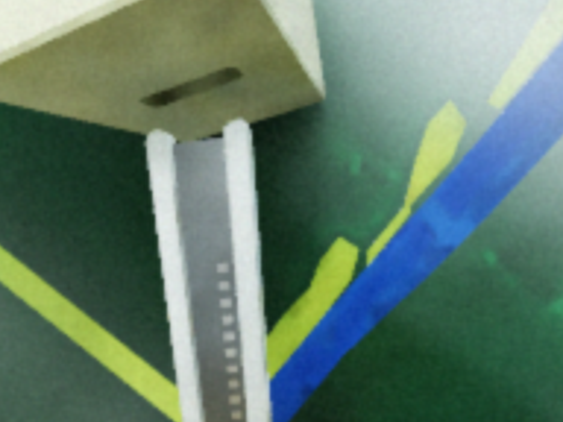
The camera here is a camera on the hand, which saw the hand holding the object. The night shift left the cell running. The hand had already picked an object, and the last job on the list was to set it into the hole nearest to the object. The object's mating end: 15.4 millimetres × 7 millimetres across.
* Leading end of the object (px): (198, 127)
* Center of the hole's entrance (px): (191, 88)
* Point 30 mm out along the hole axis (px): (232, 279)
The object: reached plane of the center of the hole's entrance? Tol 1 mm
No
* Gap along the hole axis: 6.4 mm
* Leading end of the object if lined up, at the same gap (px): (200, 133)
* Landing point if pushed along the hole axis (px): (187, 79)
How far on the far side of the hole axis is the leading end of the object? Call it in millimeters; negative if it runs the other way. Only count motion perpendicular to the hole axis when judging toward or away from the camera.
-5.0
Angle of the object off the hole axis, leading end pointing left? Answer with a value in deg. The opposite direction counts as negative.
-7.1
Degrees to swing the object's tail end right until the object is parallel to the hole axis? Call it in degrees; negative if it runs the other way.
7.1
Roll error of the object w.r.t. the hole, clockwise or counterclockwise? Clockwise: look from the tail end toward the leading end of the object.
Clockwise
